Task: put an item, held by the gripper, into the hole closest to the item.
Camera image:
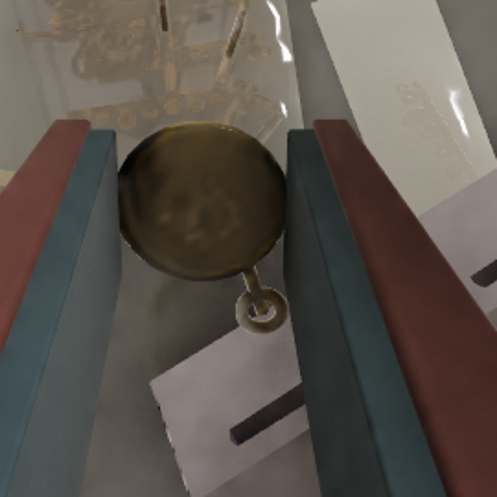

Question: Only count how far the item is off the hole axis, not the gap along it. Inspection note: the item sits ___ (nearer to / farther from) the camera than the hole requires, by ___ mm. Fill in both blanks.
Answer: Farther from, 3 mm
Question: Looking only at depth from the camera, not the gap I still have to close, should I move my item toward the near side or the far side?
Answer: Toward the near side.
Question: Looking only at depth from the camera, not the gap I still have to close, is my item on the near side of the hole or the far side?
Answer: It's on the far side.
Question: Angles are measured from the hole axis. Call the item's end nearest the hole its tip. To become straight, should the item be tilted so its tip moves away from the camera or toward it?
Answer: It should be tilted so its tip moves toward the camera.
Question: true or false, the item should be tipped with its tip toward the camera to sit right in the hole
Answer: true
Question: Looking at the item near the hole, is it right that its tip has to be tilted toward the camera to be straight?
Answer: Yes
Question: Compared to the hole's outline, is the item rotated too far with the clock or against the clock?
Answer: with
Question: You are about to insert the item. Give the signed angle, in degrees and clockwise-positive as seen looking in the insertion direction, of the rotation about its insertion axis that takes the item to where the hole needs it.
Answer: -17°
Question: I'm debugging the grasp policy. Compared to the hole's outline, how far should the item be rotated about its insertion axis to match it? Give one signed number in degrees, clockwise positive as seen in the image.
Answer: -17°
